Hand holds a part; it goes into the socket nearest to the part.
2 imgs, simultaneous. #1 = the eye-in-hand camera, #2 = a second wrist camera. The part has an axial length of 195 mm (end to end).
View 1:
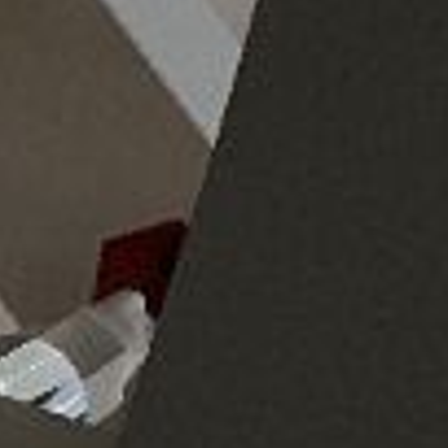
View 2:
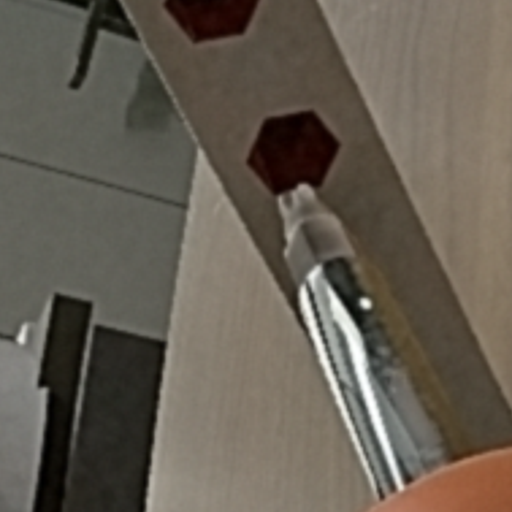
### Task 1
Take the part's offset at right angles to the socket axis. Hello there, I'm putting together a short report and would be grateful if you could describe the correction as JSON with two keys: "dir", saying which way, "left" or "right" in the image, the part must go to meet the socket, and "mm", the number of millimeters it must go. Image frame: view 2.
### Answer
{"dir": "right", "mm": 2}
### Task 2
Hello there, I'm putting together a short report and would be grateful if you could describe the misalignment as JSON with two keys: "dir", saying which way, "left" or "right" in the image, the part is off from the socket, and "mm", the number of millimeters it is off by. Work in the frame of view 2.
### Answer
{"dir": "left", "mm": 2}
